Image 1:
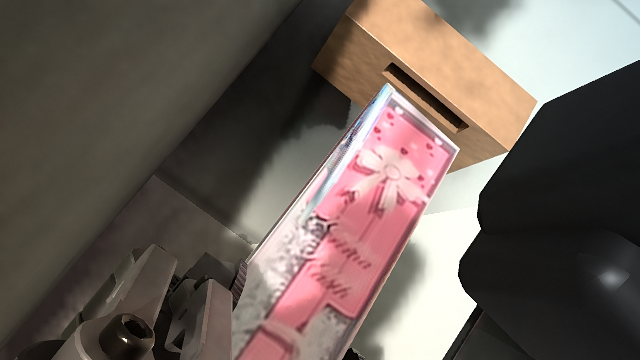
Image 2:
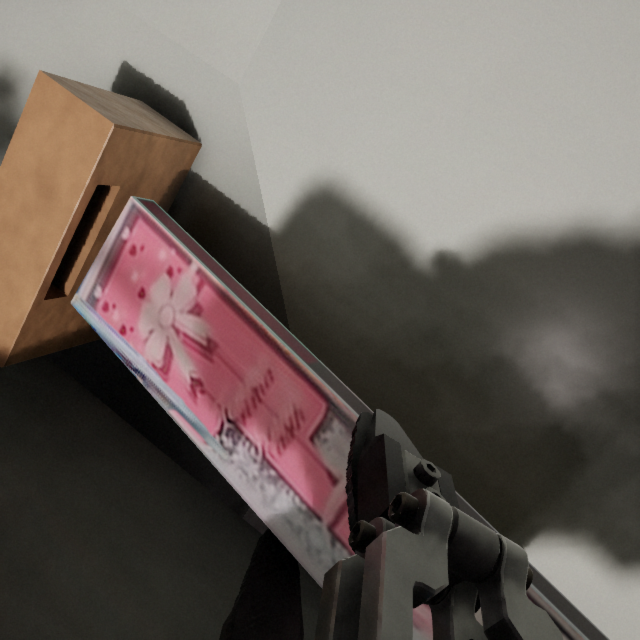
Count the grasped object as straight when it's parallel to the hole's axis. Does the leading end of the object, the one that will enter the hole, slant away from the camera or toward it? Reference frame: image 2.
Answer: away
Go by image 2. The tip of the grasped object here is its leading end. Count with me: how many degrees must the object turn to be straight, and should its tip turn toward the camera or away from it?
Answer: 7.8 degrees, toward the camera.
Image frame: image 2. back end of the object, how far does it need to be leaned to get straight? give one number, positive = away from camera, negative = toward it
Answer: +7.8°
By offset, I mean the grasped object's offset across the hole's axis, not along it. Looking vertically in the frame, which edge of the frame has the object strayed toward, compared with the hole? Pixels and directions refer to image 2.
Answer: The top edge
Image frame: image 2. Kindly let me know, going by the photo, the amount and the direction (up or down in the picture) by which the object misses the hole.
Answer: Up, 4 mm
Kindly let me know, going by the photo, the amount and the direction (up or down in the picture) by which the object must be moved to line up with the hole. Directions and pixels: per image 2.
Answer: Down, 4 mm
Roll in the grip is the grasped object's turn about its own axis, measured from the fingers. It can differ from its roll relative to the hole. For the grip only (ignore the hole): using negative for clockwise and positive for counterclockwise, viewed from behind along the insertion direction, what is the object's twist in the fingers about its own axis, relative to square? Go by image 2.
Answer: -1.7°
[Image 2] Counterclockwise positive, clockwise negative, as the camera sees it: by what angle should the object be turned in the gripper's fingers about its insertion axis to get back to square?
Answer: 1.7°
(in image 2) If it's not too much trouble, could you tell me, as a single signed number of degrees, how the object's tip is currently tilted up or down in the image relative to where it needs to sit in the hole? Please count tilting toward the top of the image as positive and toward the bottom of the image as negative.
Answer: +7.2°
